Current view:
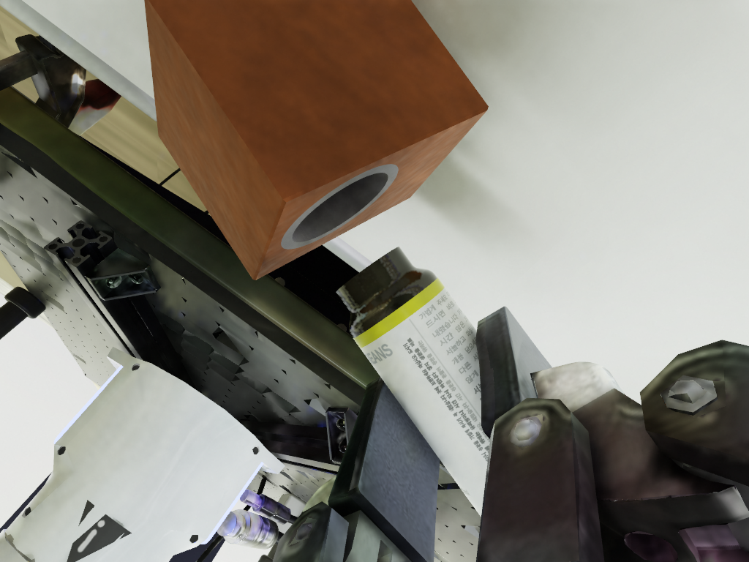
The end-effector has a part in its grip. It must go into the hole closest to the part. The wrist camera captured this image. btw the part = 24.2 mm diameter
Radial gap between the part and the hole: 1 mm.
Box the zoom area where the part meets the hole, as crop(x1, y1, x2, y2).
crop(200, 60, 590, 450)
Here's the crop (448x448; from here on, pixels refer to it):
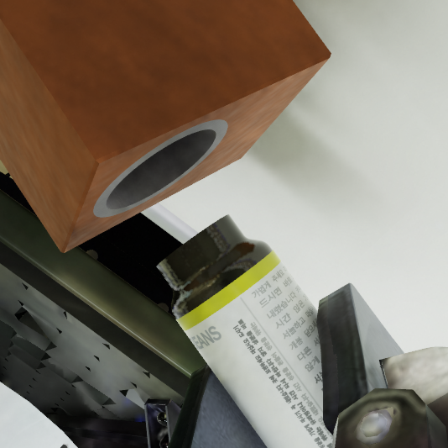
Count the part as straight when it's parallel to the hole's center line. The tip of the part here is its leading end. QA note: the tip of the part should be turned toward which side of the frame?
Right
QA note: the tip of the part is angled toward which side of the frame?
Left
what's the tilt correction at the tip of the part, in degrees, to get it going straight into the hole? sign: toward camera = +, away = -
-2.3°
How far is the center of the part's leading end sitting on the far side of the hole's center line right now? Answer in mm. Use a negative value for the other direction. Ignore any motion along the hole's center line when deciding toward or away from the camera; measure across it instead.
2.8
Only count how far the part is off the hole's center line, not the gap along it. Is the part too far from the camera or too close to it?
Too far from the camera, by 2.8 mm.
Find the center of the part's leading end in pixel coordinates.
[192, 240]
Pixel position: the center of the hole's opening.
[162, 171]
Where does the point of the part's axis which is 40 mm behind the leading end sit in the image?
[309, 401]
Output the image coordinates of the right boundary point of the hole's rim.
[216, 134]
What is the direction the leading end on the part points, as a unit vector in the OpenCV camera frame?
[-0.59, -0.81, 0.03]
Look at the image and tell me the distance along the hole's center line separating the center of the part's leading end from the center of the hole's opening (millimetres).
14.7 mm
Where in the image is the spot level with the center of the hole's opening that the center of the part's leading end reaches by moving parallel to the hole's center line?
[152, 181]
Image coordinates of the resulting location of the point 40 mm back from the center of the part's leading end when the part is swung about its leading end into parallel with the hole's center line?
[306, 407]
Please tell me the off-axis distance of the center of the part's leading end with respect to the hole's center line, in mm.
4.0 mm
